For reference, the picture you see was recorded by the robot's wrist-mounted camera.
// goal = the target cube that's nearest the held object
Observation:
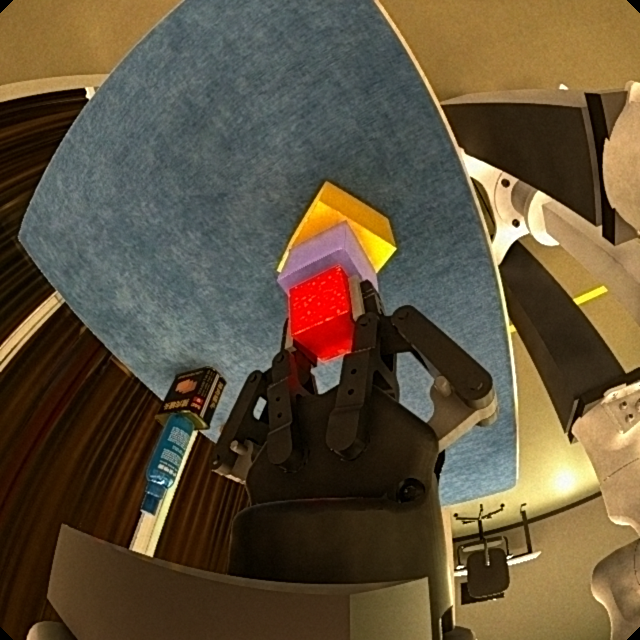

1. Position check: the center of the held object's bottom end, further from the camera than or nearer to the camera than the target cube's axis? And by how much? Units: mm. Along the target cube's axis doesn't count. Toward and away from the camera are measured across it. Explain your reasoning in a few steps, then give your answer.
Leading end at [327, 293], target cube at [328, 294]
Gap along the axis ≈ 7.3 mm
Pushed straight on, it lands at [328, 287]
Its miss has a component of 6.8 px nearer to the camera
Scale that way ≈ 1.31 px/mm
Offset = 6.8 / 1.31 = 5.2 mm
So: 5.2 mm nearer
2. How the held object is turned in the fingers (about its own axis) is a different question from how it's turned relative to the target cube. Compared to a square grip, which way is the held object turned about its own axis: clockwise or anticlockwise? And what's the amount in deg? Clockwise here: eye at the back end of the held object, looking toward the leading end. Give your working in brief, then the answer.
Across its leading end, its midline runs from [303, 304] to [352, 281]
Square in the fingers, that would run from [304, 305] to [352, 281]
So it's rolled about 2° clockwise
So: 2° clockwise
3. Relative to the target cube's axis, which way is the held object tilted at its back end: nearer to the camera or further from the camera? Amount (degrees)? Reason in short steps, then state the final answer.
Leading end at [327, 293]
30 mm back along its center line: [333, 332]
If it were straight, that would be at [323, 323]
The difference has a component of 8.8 px further from the camera
At about 1.4 px/mm, that's 8.8 / 1.4 = 6.3 mm
Its back end leans asin(6.3 / 30) = 12° that way, so its leading end points nearer to the camera
So: 12° further
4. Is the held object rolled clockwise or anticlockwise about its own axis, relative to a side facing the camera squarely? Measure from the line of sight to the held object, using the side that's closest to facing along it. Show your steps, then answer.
Across its leading end, its midline runs from [303, 304] to [352, 281]
Square to the camera, that would run from [299, 297] to [355, 289]
So it's rolled about 23° anticlockwise
So: anticlockwise
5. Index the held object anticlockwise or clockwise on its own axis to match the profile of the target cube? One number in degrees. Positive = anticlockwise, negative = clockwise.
1
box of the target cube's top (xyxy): [275, 246, 380, 333]
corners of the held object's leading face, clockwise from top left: [288, 289], [339, 263], [364, 297], [317, 318]
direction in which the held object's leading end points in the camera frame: [-0.09, -0.78, 0.62]
